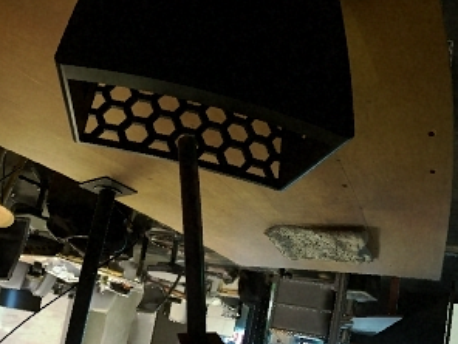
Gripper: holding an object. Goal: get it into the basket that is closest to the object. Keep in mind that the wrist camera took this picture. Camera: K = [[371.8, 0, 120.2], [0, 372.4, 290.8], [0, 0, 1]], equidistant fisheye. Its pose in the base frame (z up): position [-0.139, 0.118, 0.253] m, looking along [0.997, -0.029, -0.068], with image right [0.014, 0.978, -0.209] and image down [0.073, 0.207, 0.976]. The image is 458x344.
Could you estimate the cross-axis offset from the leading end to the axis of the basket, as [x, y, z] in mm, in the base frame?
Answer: [2.3, 3.7, 0.0]
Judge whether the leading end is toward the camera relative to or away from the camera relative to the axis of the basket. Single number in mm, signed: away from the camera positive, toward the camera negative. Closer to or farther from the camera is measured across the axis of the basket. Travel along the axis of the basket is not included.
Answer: -2.6
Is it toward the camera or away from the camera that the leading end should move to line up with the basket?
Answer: Away
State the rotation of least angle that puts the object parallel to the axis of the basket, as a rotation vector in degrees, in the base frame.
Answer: [14, -3, 0]
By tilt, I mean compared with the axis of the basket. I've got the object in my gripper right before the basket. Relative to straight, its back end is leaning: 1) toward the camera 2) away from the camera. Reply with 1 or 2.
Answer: 2
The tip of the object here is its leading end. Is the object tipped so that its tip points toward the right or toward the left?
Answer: Its tip points toward the left.
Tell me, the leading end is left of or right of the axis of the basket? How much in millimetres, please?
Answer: 3.5 mm left
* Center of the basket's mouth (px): (193, 137)
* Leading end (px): (186, 138)
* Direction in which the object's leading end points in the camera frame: [-0.03, -1.00, 0.02]
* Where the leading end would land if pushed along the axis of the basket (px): (187, 134)
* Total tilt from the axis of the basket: 14°
